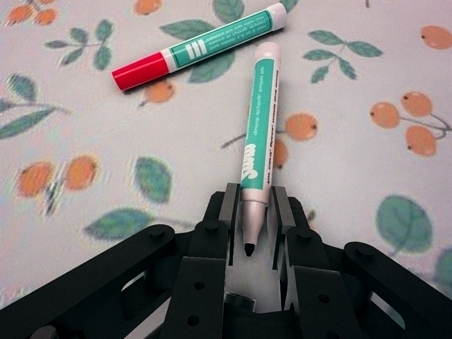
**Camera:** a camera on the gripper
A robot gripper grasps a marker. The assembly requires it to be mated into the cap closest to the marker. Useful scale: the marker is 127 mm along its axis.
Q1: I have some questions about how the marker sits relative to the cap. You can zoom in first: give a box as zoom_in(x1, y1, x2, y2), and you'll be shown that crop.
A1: zoom_in(190, 170, 340, 320)
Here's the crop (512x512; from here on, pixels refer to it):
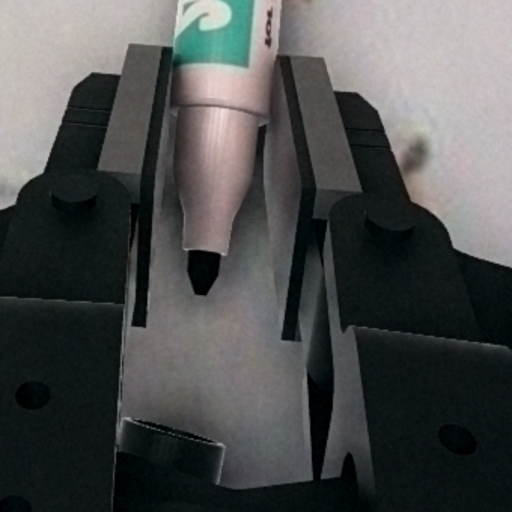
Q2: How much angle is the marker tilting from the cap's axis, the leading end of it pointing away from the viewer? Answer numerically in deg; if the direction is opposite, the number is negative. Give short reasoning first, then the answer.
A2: If it were straight, the marker would be seen about 95° from end-on
It's seen about 91° from end-on
Its rear end leans 95 - 91 = 4° toward the viewer, so its leading end points away from the viewer
=> 4
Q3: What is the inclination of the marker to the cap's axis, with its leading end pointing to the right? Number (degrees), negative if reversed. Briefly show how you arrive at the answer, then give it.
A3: Leading end at [200, 295]
30 mm back along its center line: [220, 91]
If it were straight, that would be at [240, 97]
The difference has a component of 20.0 px to the left
At about 6.52 px/mm, that's 20.0 / 6.52 = 3.1 mm
Its rear end leans asin(3.1 / 30) = 6° that way, so its leading end points to the right
=> 6
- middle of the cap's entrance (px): [173, 431]
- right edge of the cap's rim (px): [217, 443]
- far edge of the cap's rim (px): [174, 428]
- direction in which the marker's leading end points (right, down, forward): [-0.13, 0.93, -0.33]
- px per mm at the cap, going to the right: 7.0
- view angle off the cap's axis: 87 degrees
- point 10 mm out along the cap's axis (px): [188, 358]
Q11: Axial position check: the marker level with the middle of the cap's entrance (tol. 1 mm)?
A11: no
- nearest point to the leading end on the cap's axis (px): [199, 300]
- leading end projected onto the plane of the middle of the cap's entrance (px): [172, 435]
